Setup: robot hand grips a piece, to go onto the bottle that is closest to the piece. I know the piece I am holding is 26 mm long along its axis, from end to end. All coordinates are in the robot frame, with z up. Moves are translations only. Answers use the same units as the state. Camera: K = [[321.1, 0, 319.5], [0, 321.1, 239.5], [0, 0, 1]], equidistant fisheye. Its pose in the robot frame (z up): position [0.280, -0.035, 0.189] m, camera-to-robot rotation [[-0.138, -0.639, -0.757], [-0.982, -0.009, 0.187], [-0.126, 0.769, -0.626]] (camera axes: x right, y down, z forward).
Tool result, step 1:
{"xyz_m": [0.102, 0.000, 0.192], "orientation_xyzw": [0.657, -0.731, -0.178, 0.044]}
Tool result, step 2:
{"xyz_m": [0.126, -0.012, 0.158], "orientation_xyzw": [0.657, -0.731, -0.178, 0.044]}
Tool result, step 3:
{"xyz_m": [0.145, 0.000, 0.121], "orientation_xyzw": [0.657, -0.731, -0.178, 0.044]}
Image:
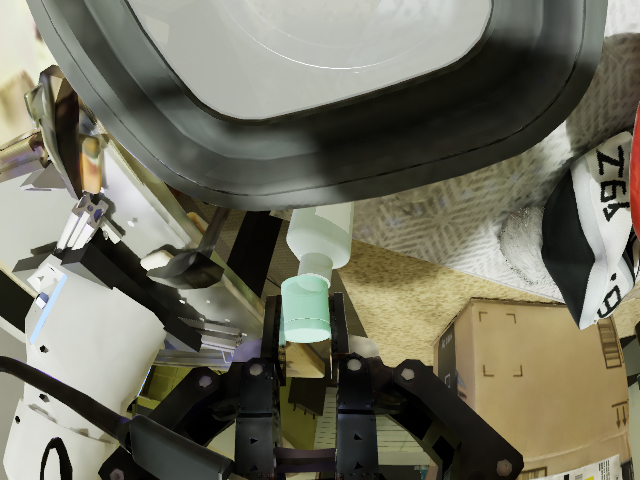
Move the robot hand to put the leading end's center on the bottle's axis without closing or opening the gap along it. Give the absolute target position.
[0.136, -0.002, 0.121]
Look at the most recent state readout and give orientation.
[0.657, -0.731, -0.178, 0.044]
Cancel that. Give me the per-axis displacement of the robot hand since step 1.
[0.043, 0.000, -0.071]
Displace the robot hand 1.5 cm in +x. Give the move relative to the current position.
[0.015, 0.000, 0.000]
